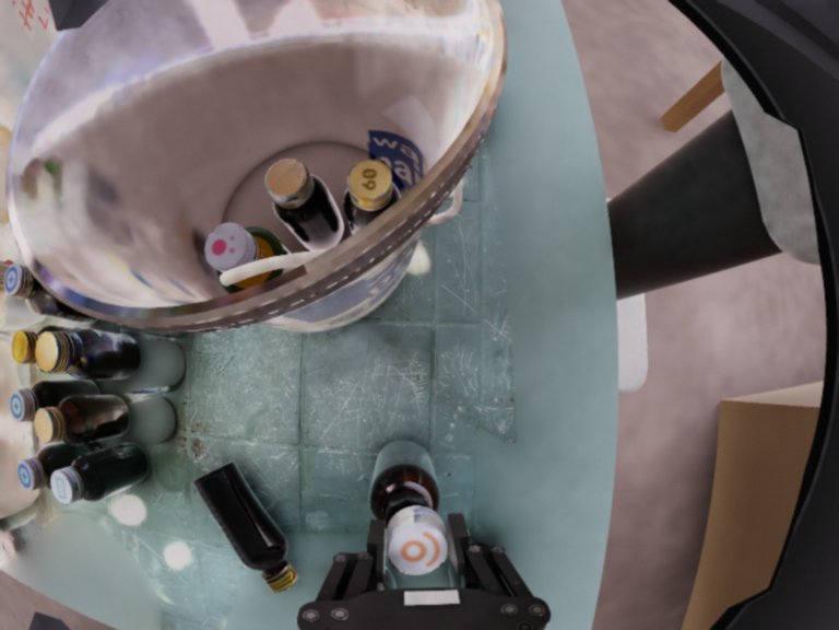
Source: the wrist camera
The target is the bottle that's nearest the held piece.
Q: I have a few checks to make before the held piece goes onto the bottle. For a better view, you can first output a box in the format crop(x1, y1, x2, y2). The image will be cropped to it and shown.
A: crop(360, 470, 470, 580)
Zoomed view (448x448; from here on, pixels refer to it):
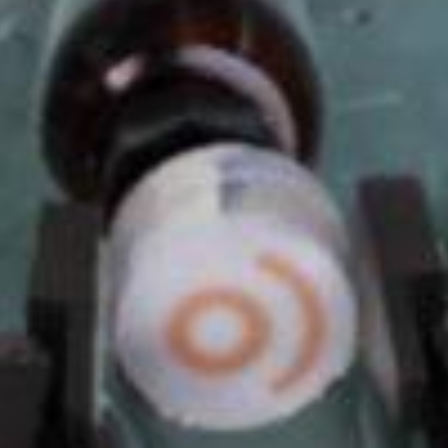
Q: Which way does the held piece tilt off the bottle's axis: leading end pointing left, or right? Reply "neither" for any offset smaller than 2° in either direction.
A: neither
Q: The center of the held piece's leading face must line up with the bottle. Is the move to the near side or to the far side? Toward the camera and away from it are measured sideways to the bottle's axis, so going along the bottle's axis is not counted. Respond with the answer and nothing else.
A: Near side
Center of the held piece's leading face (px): (225, 256)
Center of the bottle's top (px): (198, 209)
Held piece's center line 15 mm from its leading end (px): (232, 308)
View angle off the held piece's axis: 25.4°
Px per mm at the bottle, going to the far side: 6.6
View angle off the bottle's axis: 23.5°
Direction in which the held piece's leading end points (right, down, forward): [-0.06, 0.11, 0.99]
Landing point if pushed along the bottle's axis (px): (220, 218)
